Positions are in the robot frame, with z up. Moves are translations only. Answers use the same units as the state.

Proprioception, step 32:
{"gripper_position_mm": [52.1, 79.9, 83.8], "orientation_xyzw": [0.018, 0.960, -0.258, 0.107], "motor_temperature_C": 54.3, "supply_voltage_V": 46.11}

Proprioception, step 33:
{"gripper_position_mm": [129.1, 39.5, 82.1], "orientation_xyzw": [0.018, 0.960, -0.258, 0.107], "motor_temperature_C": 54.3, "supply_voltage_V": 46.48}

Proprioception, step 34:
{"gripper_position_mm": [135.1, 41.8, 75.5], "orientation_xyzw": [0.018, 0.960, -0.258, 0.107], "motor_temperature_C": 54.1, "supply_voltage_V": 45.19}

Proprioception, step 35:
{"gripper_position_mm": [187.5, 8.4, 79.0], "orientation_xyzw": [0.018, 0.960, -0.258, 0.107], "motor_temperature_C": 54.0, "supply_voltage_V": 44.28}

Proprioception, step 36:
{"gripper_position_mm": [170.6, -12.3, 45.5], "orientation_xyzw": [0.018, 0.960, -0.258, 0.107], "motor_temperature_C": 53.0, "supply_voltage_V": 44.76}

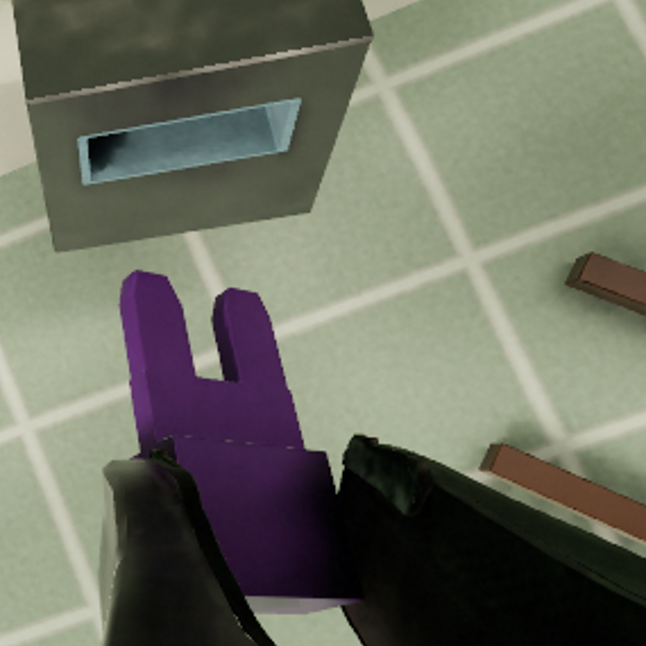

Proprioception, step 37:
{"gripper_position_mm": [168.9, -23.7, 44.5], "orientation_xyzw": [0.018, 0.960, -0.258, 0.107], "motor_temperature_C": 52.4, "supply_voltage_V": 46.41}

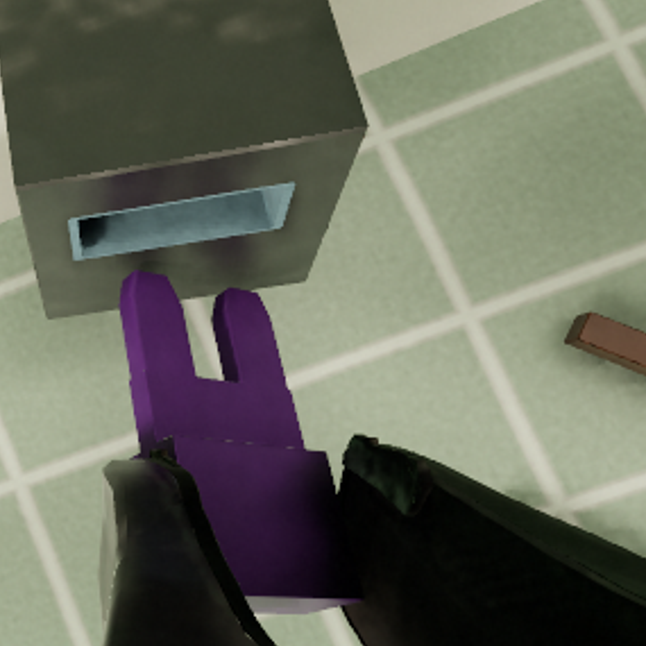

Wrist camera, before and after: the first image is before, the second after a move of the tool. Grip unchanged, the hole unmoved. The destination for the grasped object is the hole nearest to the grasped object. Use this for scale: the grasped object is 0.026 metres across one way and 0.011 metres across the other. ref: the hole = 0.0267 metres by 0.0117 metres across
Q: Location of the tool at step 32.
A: [52.1, 79.9, 83.8]

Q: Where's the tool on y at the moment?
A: -23.7
